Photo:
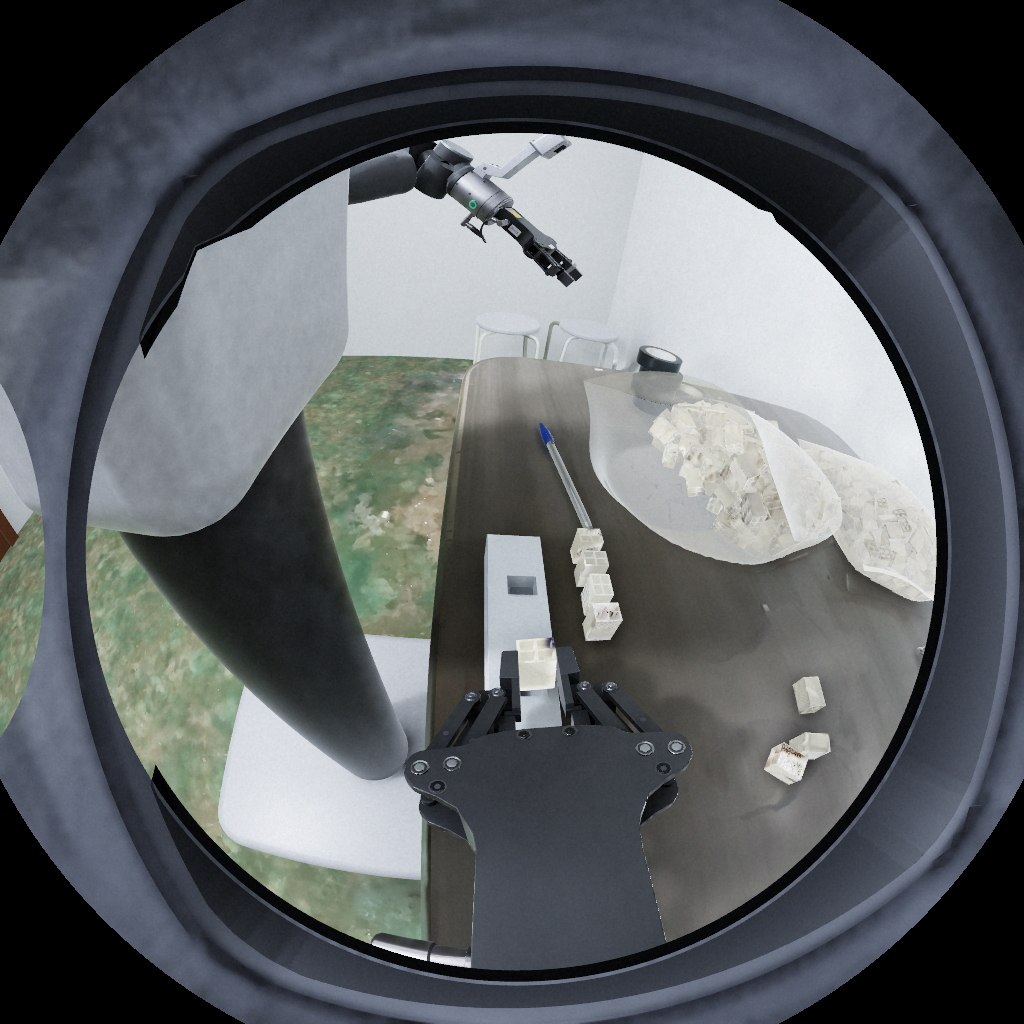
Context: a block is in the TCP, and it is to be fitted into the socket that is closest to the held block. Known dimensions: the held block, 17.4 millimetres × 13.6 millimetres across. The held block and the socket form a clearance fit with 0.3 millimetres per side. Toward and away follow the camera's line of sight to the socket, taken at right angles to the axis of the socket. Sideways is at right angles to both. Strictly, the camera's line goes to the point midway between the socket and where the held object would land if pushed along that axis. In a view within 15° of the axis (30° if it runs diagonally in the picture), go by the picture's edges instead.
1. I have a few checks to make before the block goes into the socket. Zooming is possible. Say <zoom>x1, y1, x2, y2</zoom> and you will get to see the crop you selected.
<zoom>480, 630, 580, 730</zoom>
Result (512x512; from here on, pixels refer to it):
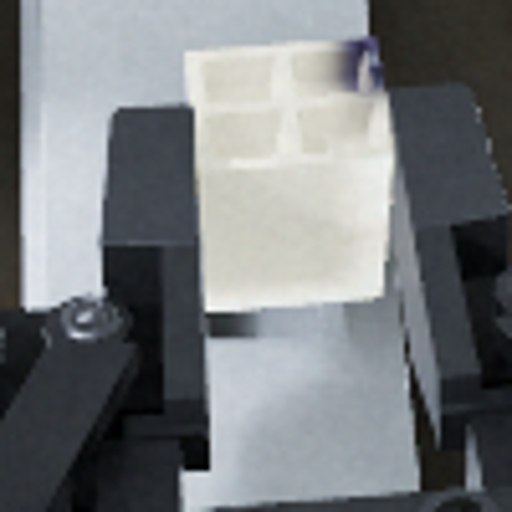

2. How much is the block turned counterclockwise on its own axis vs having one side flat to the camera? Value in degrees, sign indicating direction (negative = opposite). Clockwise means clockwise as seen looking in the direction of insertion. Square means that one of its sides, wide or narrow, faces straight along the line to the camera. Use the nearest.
+8

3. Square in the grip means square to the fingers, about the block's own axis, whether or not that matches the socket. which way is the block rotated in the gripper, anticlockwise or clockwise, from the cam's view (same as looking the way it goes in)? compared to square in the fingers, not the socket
anticlockwise

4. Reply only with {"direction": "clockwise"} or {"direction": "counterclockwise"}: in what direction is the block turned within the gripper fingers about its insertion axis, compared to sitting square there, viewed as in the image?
{"direction": "counterclockwise"}

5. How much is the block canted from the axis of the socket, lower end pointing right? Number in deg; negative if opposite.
+11

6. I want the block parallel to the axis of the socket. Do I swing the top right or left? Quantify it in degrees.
11 deg right

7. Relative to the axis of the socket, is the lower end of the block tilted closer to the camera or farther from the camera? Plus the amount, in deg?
6 deg closer

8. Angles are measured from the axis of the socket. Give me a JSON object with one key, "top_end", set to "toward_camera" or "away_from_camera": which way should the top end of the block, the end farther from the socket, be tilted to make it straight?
{"top_end": "toward_camera"}

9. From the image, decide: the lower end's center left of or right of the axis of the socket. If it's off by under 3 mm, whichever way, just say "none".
none

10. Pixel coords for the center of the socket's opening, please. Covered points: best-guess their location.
(253, 275)

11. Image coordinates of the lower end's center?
(283, 247)

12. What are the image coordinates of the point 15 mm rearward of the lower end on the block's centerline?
(287, 160)

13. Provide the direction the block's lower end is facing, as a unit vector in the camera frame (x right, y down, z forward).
[0.02, 0.84, 0.55]

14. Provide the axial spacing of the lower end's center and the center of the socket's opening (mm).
9

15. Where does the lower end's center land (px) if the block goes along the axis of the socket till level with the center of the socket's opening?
(269, 279)

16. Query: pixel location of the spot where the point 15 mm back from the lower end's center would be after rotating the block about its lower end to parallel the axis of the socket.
(311, 185)

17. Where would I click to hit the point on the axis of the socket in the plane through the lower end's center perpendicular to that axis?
(267, 243)
